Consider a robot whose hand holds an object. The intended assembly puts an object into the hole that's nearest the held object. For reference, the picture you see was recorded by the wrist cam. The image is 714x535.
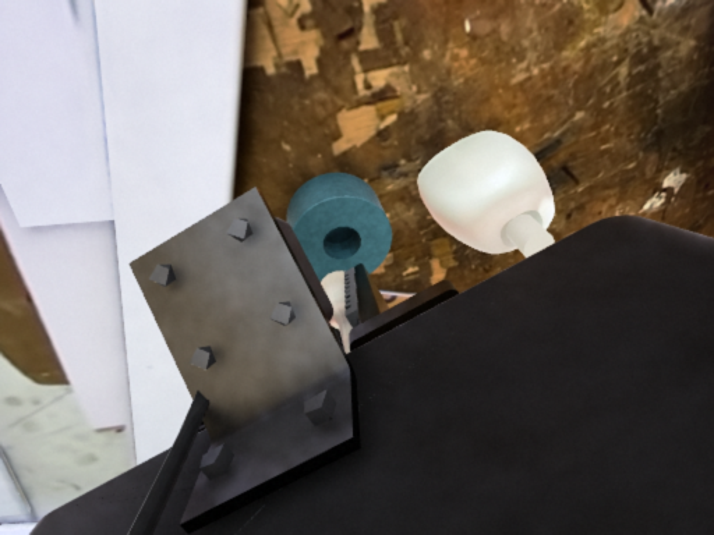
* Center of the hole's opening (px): (342, 243)
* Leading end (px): (338, 286)
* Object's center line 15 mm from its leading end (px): (344, 311)
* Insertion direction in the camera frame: [-0.18, -0.57, 0.80]
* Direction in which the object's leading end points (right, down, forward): [-0.17, -0.56, 0.81]
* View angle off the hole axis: 33 degrees
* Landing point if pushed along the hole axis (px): (328, 245)
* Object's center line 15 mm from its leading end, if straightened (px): (344, 312)
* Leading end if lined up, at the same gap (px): (354, 283)
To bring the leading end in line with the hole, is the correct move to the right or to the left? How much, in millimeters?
Right, 5.9 mm
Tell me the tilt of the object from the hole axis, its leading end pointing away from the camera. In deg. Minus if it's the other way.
1
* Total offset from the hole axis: 6.0 mm
